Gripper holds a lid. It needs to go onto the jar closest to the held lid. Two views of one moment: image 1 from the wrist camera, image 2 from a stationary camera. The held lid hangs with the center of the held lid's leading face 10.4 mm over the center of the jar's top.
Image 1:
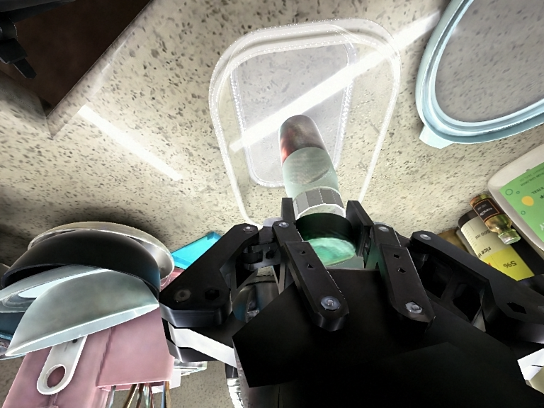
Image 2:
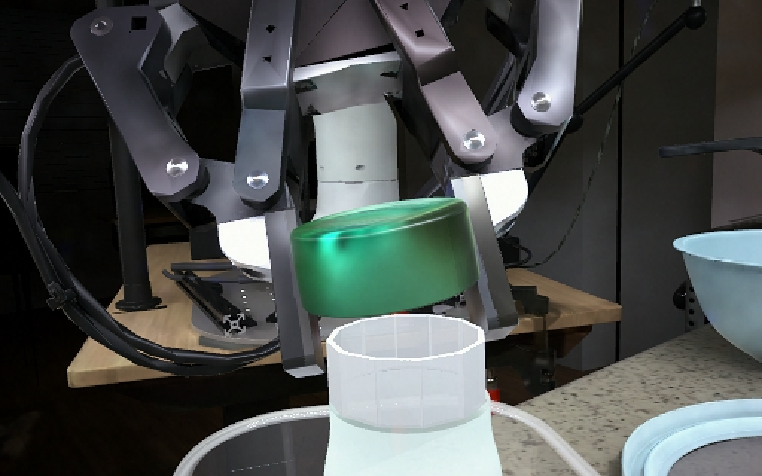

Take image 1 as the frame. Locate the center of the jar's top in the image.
x=320, y=219
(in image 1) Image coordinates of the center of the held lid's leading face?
x=320, y=230
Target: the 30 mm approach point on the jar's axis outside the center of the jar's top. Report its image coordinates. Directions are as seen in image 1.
x=330, y=258
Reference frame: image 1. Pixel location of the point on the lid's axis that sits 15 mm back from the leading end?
x=322, y=250
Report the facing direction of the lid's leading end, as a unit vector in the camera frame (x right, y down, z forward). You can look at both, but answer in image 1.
[0.04, -0.79, 0.61]
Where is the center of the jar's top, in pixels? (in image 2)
x=406, y=334
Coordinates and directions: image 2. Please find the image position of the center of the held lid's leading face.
x=390, y=288
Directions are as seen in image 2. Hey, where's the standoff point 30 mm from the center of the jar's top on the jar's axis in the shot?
x=401, y=203
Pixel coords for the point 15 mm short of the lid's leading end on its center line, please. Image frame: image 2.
x=378, y=224
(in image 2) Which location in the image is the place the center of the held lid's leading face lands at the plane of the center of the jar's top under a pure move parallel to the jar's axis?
x=392, y=332
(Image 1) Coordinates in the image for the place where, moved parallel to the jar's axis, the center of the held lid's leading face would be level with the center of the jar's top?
x=316, y=217
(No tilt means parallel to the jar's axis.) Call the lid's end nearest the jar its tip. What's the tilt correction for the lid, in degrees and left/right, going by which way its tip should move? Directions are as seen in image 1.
8° left
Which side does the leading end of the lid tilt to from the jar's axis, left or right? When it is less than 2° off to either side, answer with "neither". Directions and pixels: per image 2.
Right
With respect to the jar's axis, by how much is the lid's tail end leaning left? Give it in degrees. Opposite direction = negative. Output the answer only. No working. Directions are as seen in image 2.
8
